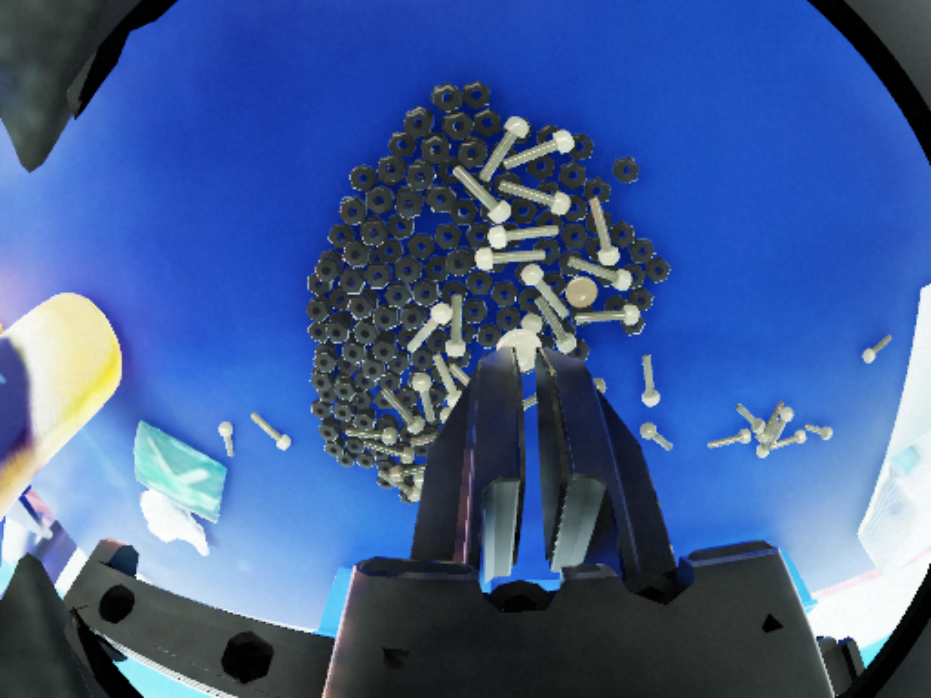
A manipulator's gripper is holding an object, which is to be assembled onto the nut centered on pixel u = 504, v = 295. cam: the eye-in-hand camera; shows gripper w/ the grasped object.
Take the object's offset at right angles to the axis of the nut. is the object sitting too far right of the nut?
yes

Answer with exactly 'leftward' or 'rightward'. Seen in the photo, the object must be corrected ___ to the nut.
leftward

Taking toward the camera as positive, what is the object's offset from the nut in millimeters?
-5.1 mm
